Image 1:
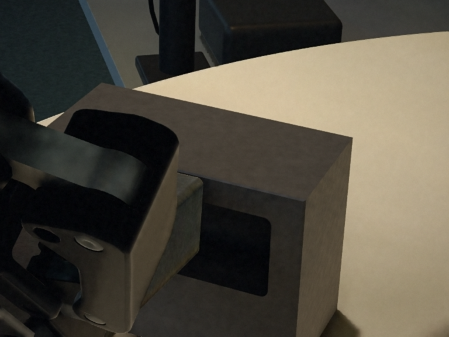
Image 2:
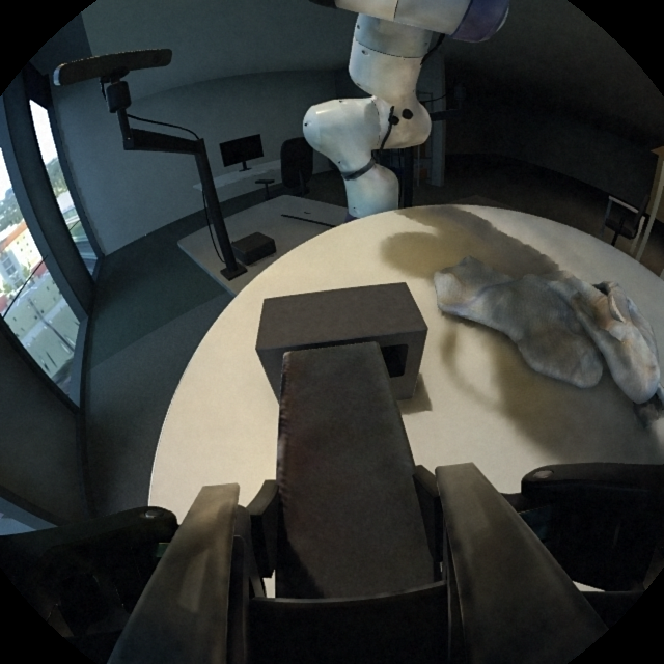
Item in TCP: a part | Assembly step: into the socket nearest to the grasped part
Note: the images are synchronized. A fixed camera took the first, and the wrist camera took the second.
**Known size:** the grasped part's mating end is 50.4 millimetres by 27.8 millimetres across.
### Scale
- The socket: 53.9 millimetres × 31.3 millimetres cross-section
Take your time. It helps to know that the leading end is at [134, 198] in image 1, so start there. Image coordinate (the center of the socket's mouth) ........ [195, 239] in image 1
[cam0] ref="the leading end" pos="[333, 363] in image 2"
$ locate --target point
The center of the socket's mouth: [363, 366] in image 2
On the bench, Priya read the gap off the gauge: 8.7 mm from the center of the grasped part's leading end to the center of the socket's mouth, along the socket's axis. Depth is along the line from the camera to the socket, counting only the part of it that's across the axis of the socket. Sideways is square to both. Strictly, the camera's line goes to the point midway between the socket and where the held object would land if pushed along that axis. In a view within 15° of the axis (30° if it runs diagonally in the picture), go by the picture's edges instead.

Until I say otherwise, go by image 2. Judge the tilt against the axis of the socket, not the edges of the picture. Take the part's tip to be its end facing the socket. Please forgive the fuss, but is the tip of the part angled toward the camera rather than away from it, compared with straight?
No
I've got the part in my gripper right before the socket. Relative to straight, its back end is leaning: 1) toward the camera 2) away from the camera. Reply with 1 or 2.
1
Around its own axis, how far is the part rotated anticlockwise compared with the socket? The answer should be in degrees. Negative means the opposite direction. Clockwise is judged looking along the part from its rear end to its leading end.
0
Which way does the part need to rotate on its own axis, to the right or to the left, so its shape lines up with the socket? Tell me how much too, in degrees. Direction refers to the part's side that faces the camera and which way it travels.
0 degrees
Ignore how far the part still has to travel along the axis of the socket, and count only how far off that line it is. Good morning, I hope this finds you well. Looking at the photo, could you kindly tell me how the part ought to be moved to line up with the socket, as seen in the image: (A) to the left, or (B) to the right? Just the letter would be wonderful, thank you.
B
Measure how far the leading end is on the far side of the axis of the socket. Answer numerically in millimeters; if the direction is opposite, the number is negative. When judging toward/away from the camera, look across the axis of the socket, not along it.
-17.1
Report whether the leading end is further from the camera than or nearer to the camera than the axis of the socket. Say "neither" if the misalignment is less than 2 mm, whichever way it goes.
Nearer
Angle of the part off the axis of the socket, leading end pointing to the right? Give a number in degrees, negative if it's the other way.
-1
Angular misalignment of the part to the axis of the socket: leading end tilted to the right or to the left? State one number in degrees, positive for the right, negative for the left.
-1
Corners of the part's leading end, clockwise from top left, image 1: [69, 144], [205, 176], [200, 252], [67, 218]
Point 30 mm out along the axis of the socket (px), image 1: [155, 285]
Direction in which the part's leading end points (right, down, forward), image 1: [0.38, -0.33, 0.86]
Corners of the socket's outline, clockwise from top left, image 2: [317, 354], [409, 343], [403, 375], [323, 386]
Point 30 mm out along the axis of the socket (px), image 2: [372, 407]
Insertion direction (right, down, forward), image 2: [-0.08, -0.68, 0.73]
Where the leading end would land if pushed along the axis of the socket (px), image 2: [331, 352]
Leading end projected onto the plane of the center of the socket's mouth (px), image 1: [146, 186]
